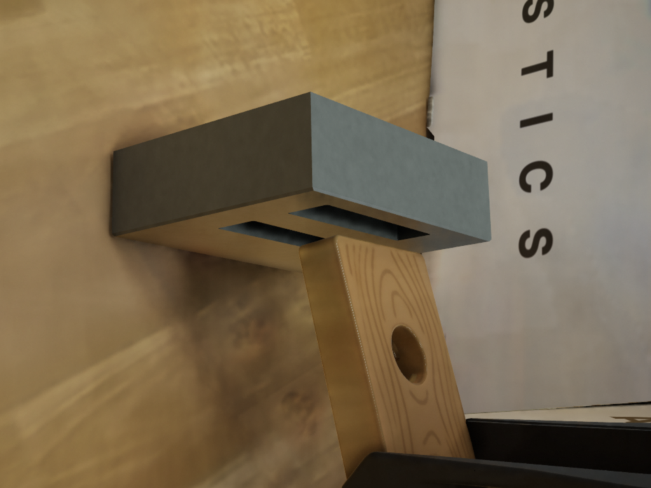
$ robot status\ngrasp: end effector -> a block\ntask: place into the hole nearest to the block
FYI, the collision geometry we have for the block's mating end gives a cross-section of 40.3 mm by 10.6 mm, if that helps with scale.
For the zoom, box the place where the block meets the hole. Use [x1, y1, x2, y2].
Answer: [150, 108, 530, 488]
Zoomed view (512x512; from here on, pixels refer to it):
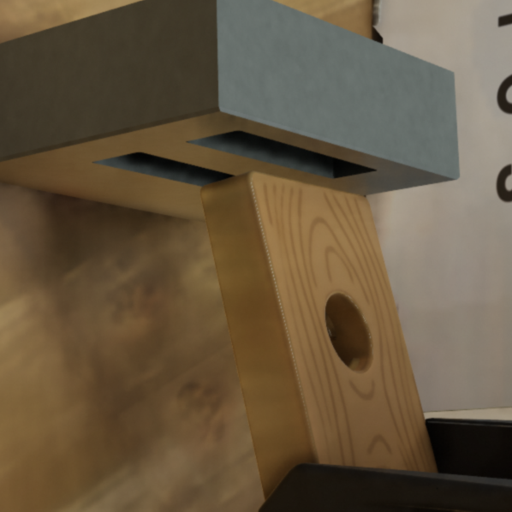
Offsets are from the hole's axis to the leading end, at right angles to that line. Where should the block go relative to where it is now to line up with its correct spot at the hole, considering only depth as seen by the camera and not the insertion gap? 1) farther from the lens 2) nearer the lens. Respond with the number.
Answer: 2
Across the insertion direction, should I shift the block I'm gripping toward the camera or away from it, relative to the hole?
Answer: I should shift it toward the camera.
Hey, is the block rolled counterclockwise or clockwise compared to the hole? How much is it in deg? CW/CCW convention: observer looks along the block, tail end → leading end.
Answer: clockwise, 4°
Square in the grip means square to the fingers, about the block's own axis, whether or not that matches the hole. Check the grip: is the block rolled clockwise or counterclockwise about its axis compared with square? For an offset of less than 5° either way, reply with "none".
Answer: none
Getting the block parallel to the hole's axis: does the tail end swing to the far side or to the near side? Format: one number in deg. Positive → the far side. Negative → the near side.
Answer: 3
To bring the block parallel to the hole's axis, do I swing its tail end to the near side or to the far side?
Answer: far side
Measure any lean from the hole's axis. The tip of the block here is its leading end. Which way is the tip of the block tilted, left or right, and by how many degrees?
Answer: Left, 11 degrees
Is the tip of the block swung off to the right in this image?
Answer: No.
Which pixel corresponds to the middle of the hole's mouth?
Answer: (287, 156)
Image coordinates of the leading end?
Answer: (288, 186)
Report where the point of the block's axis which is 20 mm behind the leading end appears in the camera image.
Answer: (313, 296)
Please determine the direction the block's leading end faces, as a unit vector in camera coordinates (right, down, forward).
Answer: [-0.20, -0.94, 0.26]
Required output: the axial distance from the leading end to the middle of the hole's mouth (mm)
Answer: 4.0 mm
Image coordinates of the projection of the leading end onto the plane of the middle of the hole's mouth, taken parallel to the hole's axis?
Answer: (287, 163)
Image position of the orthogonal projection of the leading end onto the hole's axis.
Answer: (288, 179)
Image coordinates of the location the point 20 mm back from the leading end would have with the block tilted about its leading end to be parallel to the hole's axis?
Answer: (291, 299)
